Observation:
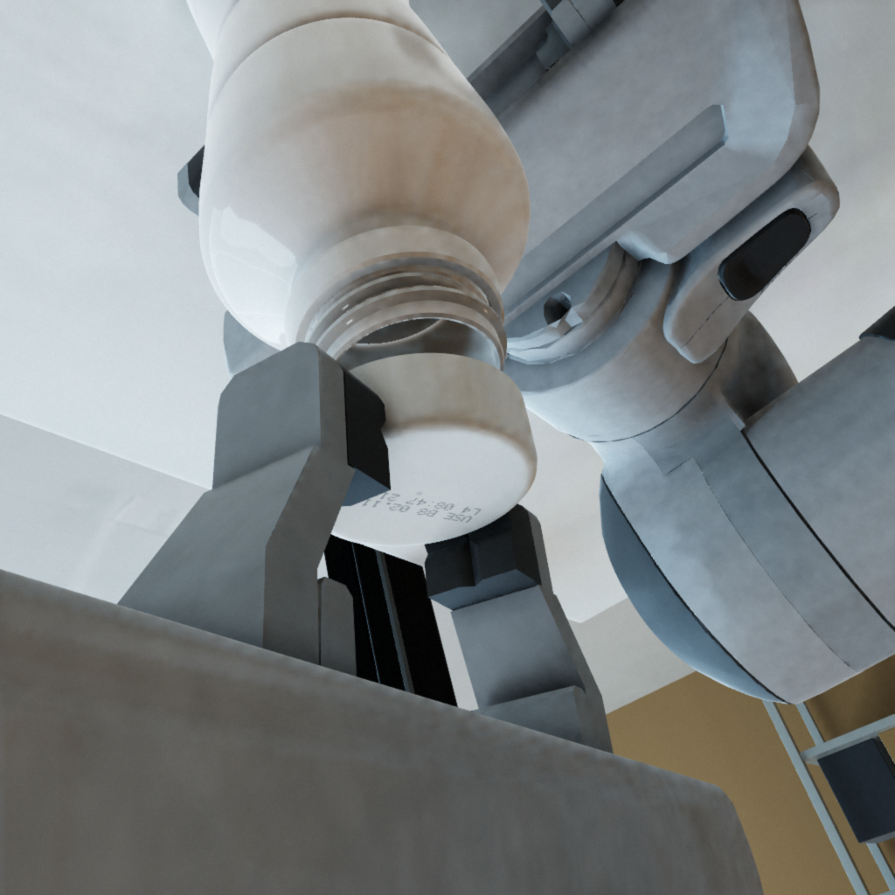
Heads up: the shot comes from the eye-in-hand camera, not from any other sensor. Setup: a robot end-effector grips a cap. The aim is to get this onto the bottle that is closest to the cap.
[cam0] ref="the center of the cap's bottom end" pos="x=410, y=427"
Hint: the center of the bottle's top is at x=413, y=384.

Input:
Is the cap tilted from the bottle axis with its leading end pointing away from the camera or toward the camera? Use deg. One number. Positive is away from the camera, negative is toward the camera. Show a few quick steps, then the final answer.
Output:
If it were straight, the cap would be seen about 52° from end-on
It's seen about 55° from end-on
Its back end leans 55 - 52 = 3° away from the camera, so its leading end points toward the camera
Answer: -3

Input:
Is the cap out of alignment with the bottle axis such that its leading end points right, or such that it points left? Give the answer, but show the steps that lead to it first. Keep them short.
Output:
Leading end at x=410, y=427
10 mm back along its center line: x=419, y=478
If it were straight, that would be at x=423, y=475
The difference has a component of 5.2 px left
At about 6.27 px/mm, that's 5.2 / 6.27 = 0.8 mm
Its back end leans asin(0.8 / 10) = 5° that way, so its leading end points right
Answer: right

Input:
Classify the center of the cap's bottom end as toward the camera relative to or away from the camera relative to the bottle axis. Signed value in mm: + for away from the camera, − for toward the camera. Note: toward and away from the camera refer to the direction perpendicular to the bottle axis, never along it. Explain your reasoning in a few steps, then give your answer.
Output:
Leading end at x=410, y=427, bottle at x=413, y=384
Gap along the axis ≈ 8.8 mm
Pushed straight on, it lands at x=399, y=388
Its miss has a component of 0.3 px away from the camera
Scale that way ≈ 3.79 px/mm
Offset = 0.3 / 3.79 = 0.1 mm
Answer: 0.1

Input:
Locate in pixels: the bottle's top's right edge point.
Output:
x=506, y=359

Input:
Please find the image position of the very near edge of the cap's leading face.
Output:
x=388, y=354

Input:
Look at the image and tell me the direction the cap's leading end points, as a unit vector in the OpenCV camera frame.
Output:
[-0.16, -0.82, 0.55]

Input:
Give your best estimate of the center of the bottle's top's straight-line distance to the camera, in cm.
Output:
13.8 cm
